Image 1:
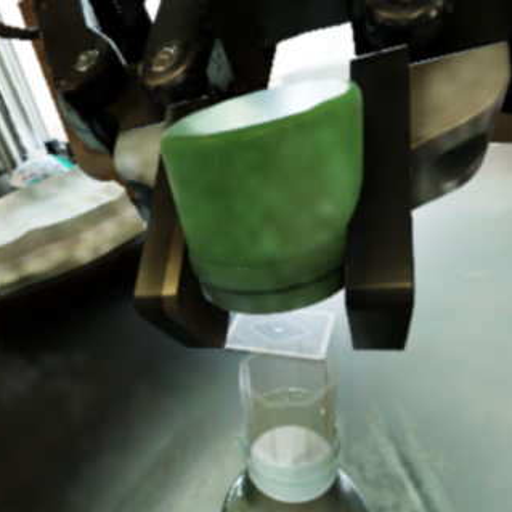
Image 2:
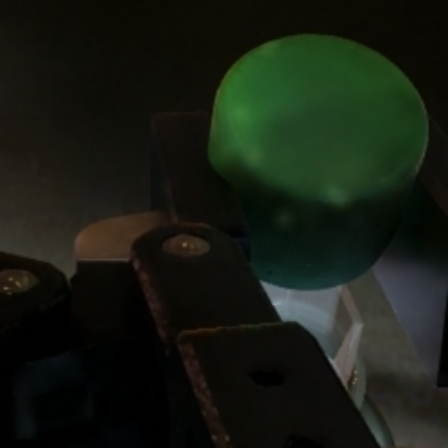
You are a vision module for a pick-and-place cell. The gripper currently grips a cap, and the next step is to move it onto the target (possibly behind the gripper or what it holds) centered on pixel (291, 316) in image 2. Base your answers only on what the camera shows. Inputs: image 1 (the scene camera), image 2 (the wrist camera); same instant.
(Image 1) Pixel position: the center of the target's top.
(286, 370)
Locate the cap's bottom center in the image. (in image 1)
(277, 269)
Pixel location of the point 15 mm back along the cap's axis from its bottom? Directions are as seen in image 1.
(262, 171)
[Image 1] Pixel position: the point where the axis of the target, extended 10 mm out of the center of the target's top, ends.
(284, 333)
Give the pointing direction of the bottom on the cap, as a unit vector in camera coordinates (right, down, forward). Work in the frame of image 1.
[0.23, 0.76, 0.61]
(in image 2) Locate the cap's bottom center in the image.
(296, 208)
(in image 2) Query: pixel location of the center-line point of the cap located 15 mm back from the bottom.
(312, 146)
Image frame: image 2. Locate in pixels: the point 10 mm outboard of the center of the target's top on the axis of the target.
(295, 286)
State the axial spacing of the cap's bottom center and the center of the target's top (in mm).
26.1
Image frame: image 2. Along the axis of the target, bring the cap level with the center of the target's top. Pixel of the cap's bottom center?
(285, 295)
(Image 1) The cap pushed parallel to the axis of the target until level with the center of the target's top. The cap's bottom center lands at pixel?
(285, 383)
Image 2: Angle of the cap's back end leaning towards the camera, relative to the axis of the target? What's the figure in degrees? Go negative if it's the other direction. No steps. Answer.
-1
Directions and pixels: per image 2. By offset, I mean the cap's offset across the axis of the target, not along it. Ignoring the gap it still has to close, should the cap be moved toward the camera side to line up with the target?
Yes
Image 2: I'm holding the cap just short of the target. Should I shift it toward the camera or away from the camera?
I should shift it toward the camera.
